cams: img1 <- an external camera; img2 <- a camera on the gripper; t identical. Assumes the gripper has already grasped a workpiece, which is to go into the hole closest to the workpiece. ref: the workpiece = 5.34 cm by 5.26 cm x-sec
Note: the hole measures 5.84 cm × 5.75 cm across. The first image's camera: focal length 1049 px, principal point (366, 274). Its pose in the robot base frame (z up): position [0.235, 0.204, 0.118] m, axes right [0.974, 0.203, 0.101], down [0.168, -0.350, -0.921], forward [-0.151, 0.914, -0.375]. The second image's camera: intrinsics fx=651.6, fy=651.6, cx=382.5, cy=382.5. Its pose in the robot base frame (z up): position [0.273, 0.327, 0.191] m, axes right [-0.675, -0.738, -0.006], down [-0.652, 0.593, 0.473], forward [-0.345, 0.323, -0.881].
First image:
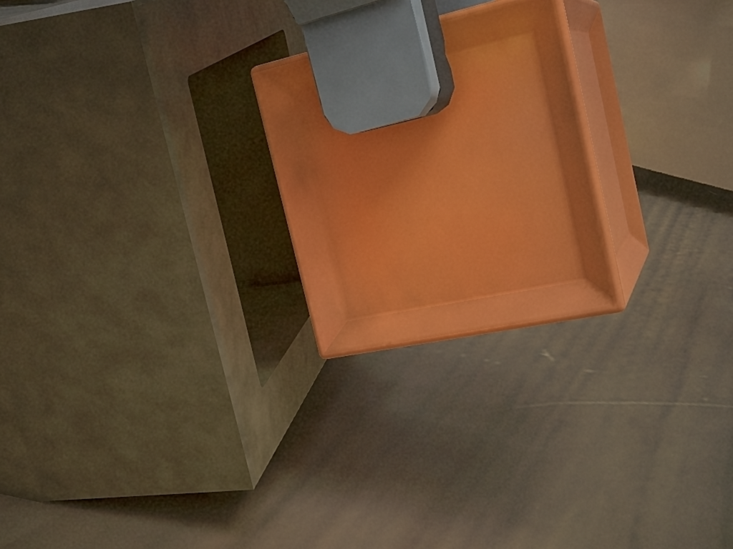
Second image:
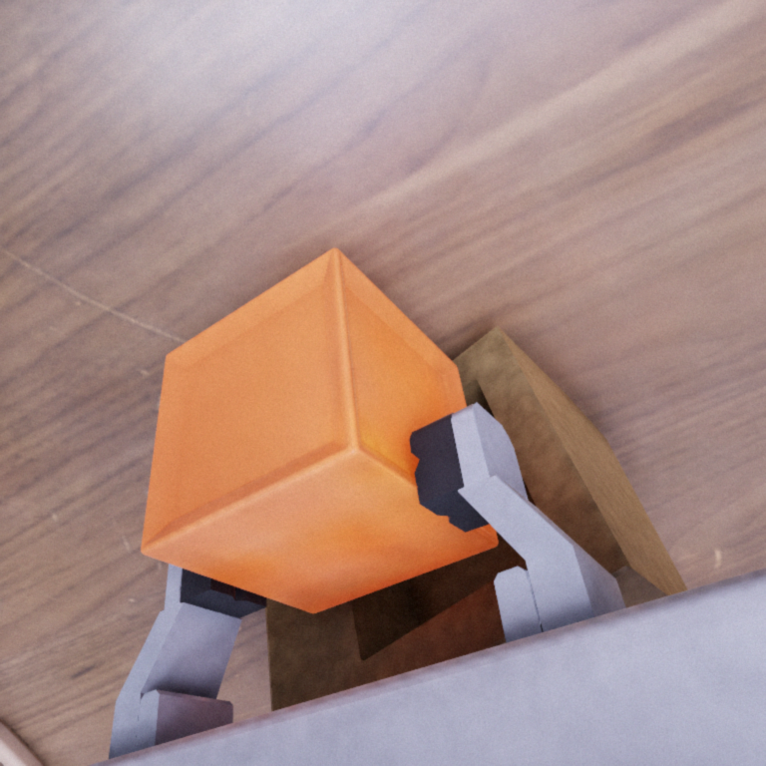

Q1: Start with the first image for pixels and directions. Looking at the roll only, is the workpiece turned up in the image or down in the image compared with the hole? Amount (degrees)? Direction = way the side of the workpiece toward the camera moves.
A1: Up, 10 degrees
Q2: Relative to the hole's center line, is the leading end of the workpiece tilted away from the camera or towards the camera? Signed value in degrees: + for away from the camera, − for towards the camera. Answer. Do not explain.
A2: 6
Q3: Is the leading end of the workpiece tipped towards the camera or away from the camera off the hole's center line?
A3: Away
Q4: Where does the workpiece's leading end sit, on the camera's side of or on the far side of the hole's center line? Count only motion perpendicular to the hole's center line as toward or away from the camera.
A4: Far side
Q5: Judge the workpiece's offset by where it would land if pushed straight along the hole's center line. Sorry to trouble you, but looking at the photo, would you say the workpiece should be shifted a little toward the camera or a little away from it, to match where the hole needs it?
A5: toward
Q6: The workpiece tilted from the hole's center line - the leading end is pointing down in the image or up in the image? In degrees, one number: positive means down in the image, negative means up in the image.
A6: 5
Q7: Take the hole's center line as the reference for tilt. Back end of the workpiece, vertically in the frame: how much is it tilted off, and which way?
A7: 5°, up
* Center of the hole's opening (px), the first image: (273, 193)
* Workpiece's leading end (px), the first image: (336, 198)
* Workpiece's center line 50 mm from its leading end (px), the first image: (588, 143)
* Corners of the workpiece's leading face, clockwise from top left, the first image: (246, 67), (351, 65), (405, 297), (318, 361)
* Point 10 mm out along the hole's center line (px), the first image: (321, 187)
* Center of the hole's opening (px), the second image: (422, 510)
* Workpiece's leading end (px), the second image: (388, 486)
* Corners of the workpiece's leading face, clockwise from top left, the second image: (306, 442), (458, 365), (501, 546), (313, 615)
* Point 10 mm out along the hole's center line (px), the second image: (399, 496)
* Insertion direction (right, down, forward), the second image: [0.65, 0.49, 0.58]
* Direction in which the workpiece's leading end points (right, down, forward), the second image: [0.56, 0.46, 0.68]
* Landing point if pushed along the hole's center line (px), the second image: (417, 504)
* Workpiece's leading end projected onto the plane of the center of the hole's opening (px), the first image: (277, 205)
